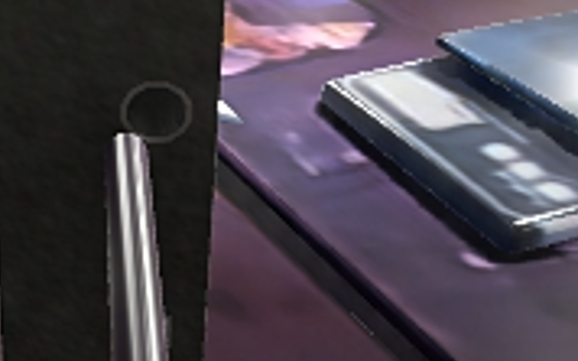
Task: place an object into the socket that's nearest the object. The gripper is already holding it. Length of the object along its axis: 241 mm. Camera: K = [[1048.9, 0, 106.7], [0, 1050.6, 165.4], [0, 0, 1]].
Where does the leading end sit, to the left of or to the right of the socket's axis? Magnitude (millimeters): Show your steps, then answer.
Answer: Leading end at (125, 151), socket at (156, 112)
Gap along the axis ≈ 18.2 mm
Pushed straight in, it lands at (120, 106)
Its miss has a component of 34.6 px to the left
Scale that way ≈ 4.94 px/mm
Offset = 34.6 / 4.94 = 7.0 mm
Answer: Left, 7.0 mm

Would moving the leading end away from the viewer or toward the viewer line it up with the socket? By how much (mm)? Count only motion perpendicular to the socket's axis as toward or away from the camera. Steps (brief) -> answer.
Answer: Leading end at (125, 151), socket at (156, 112)
Gap along the axis ≈ 18.2 mm
Pushed straight in, it lands at (120, 106)
Its miss has a component of 11.1 px toward the viewer
Scale that way ≈ 4.38 px/mm
Offset = 11.1 / 4.38 = 2.5 mm
Answer: Away, 2.5 mm

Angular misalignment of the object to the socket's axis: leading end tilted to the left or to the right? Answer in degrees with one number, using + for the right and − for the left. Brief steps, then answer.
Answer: Leading end at (125, 151)
50 mm back along its center line: (147, 324)
If it were straight, that would be at (142, 322)
The difference has a component of 4.2 px to the right
At about 6.84 px/mm, that's 4.2 / 6.84 = 0.6 mm
Its tail end leans asin(0.6 / 50) = 1° that way, so its leading end points to the left
Answer: -1

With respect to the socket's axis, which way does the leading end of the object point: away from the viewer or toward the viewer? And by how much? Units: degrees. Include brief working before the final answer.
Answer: If it were straight, the object would be seen about 30° from end-on
It's seen about 31° from end-on
Its tail end leans 31 - 30 = 1° away from the viewer, so its leading end points toward the viewer
Answer: Toward, 1°
